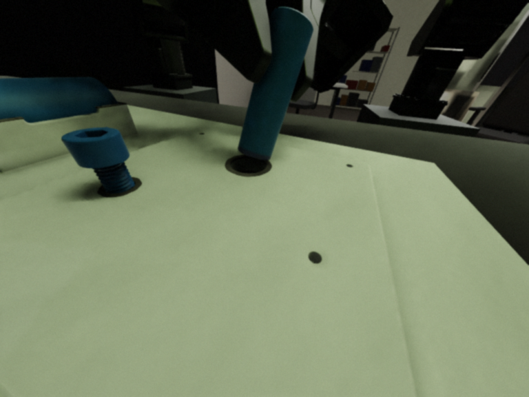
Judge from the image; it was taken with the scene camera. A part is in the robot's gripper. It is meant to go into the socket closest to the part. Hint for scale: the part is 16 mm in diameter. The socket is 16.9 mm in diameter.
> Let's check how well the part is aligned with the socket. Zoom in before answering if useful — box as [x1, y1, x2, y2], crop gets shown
[150, 0, 430, 280]
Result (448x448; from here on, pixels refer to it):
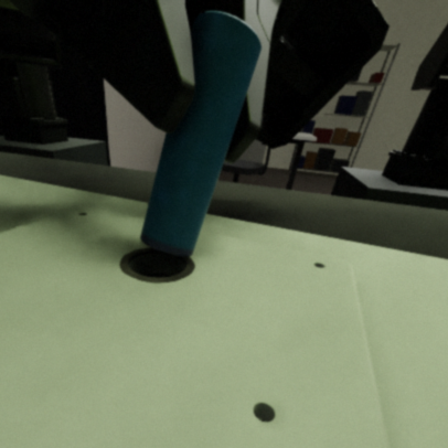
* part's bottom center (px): [166, 247]
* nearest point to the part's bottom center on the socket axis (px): [157, 251]
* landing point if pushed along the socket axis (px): [166, 258]
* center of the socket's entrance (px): [157, 262]

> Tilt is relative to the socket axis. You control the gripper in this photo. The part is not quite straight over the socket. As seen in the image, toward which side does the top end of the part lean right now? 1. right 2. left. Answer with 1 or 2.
1

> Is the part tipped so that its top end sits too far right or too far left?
right

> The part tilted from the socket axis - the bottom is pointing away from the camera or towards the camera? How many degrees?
towards, 12°

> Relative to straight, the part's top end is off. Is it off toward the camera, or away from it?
away
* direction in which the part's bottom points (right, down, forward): [-0.31, 0.87, 0.40]
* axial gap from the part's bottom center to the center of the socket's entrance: 4 mm
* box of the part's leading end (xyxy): [139, 237, 192, 257]

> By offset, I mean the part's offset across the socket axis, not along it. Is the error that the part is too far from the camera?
Yes

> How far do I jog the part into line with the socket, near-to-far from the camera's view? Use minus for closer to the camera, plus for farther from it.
-3 mm
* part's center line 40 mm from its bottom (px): [214, 84]
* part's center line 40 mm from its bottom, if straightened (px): [171, 63]
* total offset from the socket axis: 4 mm
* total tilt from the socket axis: 19°
